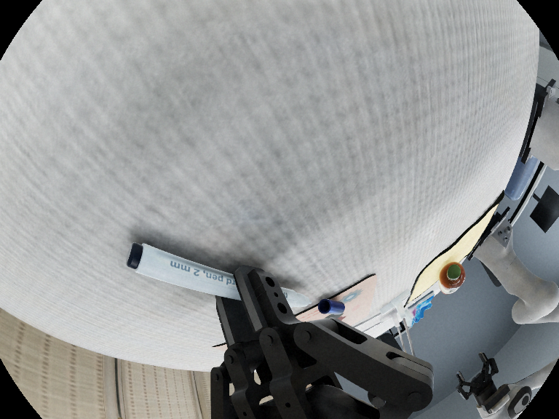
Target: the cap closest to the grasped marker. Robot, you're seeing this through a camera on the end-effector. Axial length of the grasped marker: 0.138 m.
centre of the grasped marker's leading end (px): (310, 302)
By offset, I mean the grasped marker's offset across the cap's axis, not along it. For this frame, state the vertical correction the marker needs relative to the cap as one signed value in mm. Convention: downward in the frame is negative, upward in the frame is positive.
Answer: -2 mm
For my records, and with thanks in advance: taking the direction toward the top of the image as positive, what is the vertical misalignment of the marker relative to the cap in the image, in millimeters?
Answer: +2 mm
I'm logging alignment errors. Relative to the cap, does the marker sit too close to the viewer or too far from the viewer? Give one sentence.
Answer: It sits too close to the viewer.
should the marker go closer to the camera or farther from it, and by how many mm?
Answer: farther from the camera, 6 mm
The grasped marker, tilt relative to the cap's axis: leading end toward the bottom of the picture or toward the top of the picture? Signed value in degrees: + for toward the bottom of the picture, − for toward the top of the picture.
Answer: 0
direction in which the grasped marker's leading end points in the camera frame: [0.66, 0.41, 0.63]
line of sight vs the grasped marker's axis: 34°
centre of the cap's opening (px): (324, 306)
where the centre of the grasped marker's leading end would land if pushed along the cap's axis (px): (329, 304)
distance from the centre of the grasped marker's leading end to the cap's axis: 6 mm
